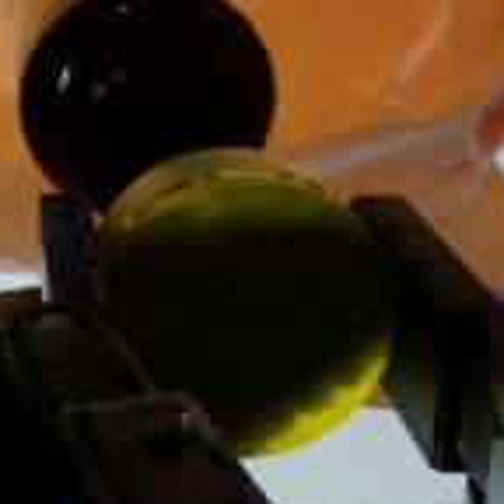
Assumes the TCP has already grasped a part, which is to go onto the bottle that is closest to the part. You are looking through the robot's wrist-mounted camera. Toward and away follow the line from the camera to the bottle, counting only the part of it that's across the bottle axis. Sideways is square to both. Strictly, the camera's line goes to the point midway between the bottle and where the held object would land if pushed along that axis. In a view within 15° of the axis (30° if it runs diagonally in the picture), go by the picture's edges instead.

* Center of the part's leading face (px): (223, 279)
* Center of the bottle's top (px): (168, 154)
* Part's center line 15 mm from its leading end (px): (247, 330)
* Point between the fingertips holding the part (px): (213, 255)
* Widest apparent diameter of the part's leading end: 280 px
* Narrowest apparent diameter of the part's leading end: 253 px
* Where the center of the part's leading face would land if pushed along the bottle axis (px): (181, 175)

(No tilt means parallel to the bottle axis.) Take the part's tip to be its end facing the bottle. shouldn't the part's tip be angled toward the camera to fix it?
yes

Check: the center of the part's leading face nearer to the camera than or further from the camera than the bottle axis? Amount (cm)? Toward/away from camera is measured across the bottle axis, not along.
Further, 0.48 cm

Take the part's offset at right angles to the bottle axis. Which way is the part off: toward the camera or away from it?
Away from the camera, 4.8 mm.

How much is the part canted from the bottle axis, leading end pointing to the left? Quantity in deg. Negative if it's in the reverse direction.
1
